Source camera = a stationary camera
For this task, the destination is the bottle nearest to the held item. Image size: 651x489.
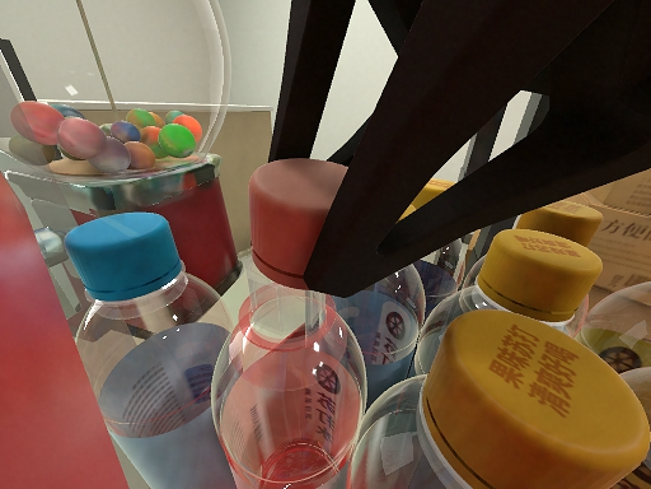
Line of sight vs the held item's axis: 51 deg
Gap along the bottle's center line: 6.3 mm
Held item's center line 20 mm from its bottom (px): (314, 180)
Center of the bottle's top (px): (285, 262)
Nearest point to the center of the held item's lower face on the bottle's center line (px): (284, 243)

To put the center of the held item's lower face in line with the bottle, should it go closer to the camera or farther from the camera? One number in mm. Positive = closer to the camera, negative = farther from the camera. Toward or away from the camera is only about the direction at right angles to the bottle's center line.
-3.7

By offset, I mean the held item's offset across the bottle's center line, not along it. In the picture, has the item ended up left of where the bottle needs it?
No

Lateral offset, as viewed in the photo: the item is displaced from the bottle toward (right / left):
Right

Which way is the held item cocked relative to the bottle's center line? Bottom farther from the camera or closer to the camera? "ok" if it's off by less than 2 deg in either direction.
Farther

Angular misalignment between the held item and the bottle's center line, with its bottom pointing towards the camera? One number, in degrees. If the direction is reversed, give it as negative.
-9
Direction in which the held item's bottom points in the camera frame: [-0.12, 0.79, 0.60]

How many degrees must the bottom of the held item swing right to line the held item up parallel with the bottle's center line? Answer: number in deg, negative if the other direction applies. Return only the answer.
+4

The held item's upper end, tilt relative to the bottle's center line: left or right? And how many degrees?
Right, 4 deg
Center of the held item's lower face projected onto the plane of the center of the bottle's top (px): (307, 268)
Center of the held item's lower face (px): (307, 249)
